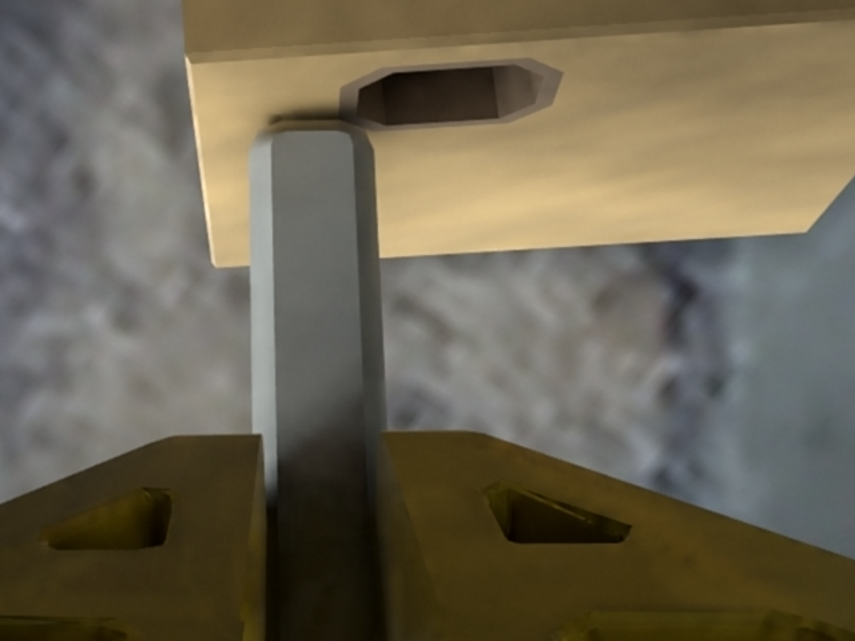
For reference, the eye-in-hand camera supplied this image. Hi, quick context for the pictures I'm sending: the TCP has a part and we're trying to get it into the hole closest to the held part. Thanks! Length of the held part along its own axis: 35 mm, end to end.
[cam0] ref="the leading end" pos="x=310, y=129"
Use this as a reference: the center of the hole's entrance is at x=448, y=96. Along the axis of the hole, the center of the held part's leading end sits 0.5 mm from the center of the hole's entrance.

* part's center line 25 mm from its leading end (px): x=323, y=564
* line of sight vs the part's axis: 66°
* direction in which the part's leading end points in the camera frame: [0.02, -0.88, 0.47]
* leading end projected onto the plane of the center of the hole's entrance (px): x=309, y=122
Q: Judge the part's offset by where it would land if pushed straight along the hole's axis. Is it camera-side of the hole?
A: No.
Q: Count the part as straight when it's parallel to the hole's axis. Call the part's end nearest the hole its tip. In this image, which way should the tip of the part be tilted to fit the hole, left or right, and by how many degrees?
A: Left, 3 degrees
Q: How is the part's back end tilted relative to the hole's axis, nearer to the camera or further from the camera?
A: nearer
